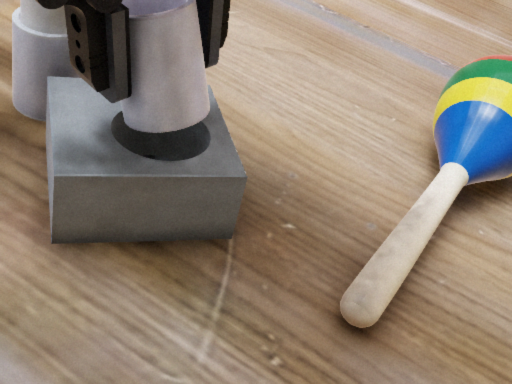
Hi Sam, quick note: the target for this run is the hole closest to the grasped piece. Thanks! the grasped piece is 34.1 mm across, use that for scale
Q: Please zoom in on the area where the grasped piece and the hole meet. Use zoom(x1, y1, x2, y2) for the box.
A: zoom(0, 0, 260, 260)
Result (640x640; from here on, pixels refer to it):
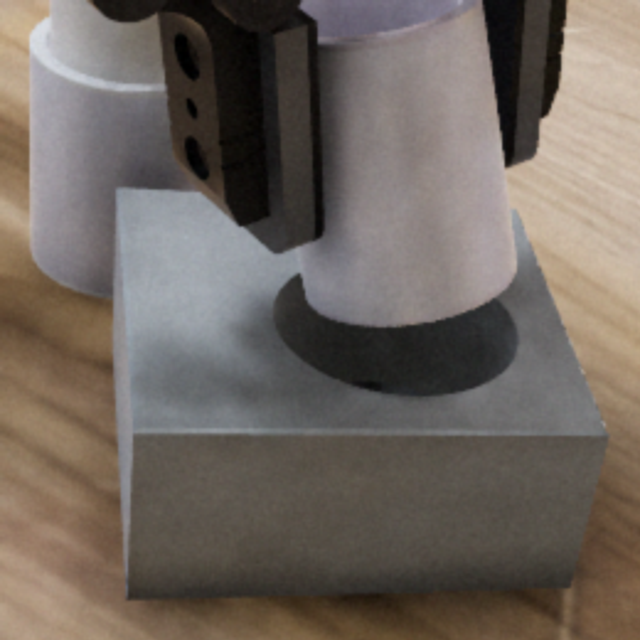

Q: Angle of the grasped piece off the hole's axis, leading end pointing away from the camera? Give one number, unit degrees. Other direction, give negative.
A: -7

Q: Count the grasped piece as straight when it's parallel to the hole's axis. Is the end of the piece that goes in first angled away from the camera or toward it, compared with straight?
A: toward

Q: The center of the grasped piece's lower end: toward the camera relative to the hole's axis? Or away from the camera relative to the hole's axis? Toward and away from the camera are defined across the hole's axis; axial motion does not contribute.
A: Away

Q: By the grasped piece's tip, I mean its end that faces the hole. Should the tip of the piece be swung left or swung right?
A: It should be swung left.

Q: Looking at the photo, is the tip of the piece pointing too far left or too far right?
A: It's pointing too far right.
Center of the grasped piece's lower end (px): (412, 280)
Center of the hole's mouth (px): (397, 322)
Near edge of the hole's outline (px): (386, 393)
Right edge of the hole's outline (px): (518, 342)
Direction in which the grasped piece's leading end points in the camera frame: [0.09, 0.85, 0.52]
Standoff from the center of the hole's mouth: 7.2 mm
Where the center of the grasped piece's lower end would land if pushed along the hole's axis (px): (406, 317)
